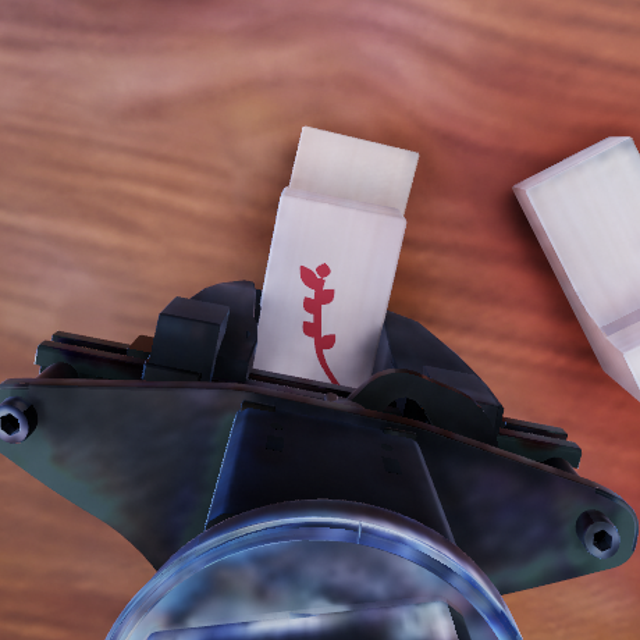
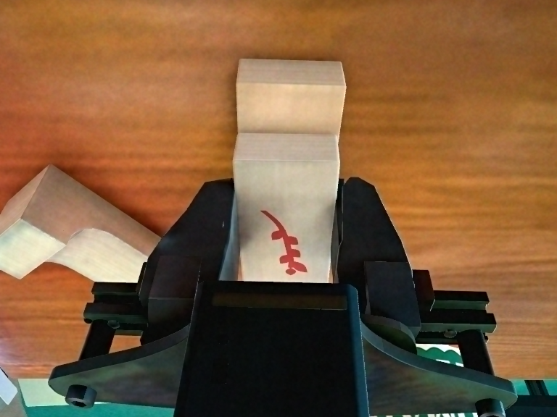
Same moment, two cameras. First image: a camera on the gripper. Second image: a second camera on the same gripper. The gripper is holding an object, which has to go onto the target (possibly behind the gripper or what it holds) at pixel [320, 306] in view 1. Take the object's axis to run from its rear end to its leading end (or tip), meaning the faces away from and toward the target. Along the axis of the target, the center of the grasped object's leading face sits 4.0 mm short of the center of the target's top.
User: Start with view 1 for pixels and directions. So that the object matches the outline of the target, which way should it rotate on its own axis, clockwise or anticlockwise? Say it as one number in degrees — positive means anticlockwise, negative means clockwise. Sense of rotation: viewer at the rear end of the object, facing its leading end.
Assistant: -2.1
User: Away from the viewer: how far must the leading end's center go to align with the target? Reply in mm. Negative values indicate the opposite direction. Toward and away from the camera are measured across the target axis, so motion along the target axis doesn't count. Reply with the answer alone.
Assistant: -0.2
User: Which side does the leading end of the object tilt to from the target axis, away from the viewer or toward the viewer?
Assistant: Toward
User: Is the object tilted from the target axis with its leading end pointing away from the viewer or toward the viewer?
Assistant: Toward
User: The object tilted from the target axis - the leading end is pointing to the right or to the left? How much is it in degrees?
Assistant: 1.3° left
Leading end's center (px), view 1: (318, 311)
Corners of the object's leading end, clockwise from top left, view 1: (284, 185), (400, 208), (350, 428), (241, 407)
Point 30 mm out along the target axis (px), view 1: (318, 342)
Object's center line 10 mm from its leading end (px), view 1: (318, 324)
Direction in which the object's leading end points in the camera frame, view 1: [0.02, -0.18, 0.98]
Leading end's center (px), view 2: (286, 210)
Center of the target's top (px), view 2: (285, 202)
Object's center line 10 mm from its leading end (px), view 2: (285, 230)
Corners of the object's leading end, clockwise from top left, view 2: (237, 132), (337, 133), (325, 270), (247, 269)
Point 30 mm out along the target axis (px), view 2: (285, 271)
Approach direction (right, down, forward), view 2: [0.00, -0.70, 0.72]
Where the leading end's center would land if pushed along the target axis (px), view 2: (286, 201)
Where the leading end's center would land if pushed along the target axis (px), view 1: (318, 307)
